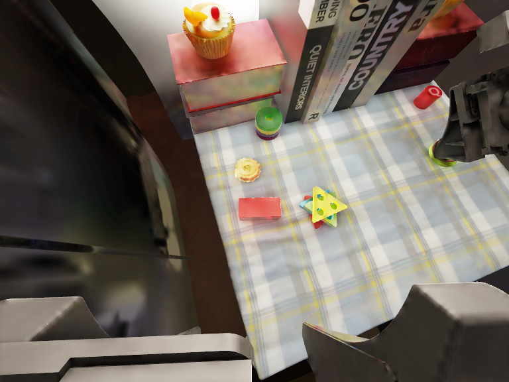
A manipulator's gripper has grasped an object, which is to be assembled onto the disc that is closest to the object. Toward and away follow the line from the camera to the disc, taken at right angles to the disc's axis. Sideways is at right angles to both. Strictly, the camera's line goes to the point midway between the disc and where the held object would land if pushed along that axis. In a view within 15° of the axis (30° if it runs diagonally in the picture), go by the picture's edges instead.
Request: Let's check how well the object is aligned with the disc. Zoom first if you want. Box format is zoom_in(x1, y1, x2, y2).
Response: zoom_in(400, 100, 500, 200)
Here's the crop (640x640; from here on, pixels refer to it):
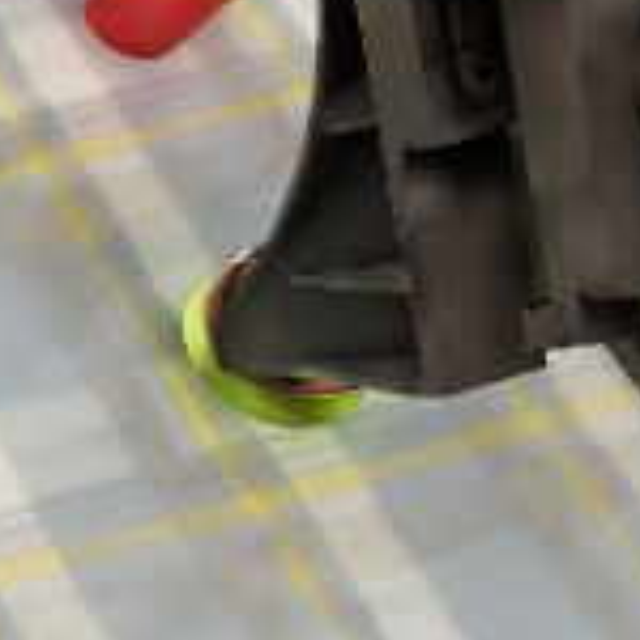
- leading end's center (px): (300, 321)
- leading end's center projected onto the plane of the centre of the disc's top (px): (284, 329)
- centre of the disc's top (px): (285, 339)
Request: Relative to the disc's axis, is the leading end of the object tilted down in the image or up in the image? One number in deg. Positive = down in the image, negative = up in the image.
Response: -3
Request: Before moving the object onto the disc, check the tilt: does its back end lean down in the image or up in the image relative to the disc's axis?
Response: down
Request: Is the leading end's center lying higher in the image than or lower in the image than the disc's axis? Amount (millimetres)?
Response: higher, 2.4 mm
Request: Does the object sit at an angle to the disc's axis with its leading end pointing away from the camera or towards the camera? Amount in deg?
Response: away, 10°
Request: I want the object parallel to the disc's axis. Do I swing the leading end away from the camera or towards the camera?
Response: towards
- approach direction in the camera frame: [-0.02, 0.33, 0.95]
